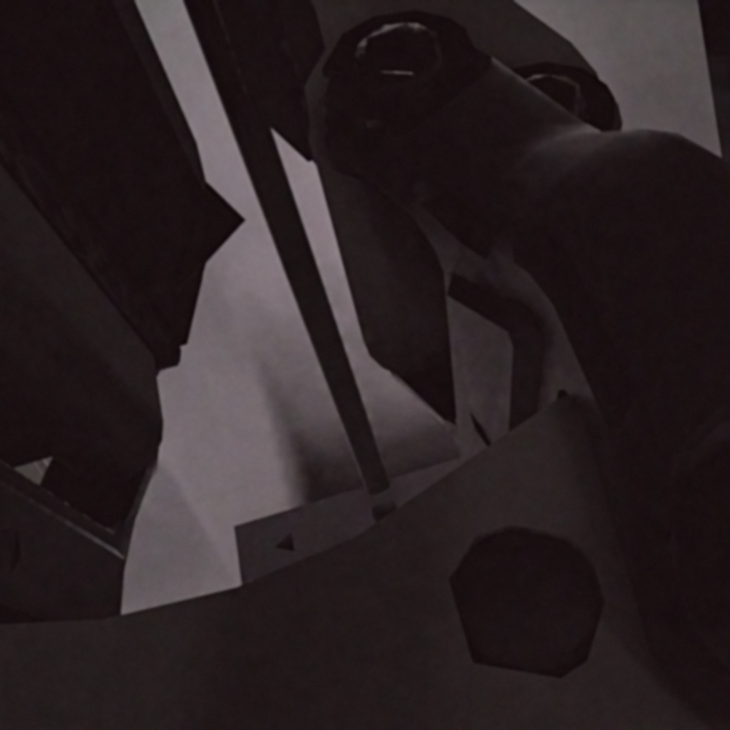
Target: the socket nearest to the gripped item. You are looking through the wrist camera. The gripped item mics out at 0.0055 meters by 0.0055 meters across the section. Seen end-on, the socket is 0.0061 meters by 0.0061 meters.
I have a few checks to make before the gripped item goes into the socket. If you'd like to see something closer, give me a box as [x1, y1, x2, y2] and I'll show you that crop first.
[320, 430, 460, 570]
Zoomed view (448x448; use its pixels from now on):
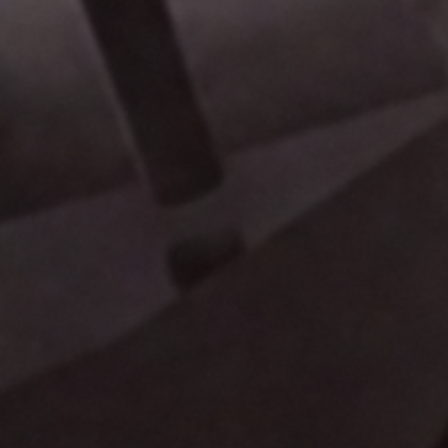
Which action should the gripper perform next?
Turn the gripped item 6.5° clockwise, as seen from its back end. Then guide it straight in.
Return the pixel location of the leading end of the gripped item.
(185, 178)
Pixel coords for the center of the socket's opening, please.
(209, 267)
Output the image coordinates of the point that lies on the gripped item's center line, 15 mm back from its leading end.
(145, 67)
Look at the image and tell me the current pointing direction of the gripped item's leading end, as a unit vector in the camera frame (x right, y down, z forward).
[0.19, 0.61, 0.77]
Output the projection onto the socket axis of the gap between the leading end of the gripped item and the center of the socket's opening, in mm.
13.3 mm
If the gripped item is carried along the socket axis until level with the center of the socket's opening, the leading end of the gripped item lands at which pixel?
(215, 266)
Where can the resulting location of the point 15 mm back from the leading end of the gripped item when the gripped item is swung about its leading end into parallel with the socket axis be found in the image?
(145, 65)
